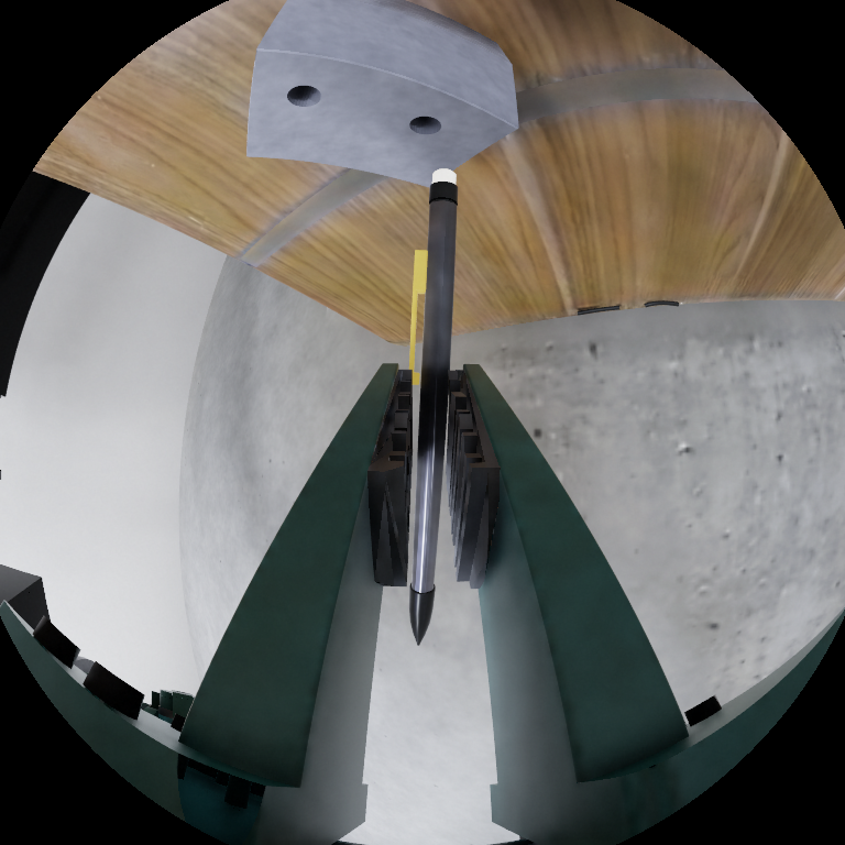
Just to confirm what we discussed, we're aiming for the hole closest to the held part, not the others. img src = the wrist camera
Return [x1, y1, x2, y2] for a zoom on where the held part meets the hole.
[380, 70, 570, 260]
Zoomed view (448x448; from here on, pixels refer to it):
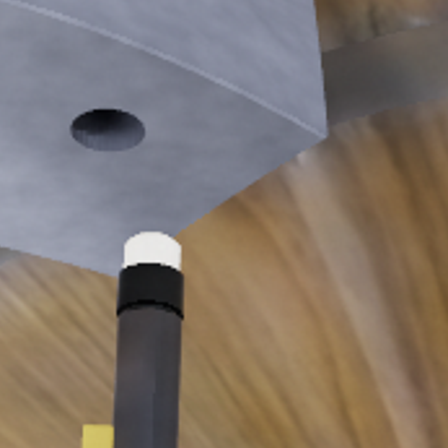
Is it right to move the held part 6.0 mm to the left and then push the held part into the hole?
Yes. It's already straight, so go ahead.
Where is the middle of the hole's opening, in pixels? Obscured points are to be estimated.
[107, 130]
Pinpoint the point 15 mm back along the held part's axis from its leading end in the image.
[148, 354]
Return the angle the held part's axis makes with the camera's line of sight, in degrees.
58°
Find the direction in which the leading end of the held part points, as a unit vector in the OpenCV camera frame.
[0.05, -0.97, -0.22]
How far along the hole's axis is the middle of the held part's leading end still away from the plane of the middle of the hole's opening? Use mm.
18.2 mm
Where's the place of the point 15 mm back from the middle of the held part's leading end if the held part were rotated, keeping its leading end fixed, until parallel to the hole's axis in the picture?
[147, 353]
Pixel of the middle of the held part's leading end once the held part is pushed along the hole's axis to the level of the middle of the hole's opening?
[157, 132]
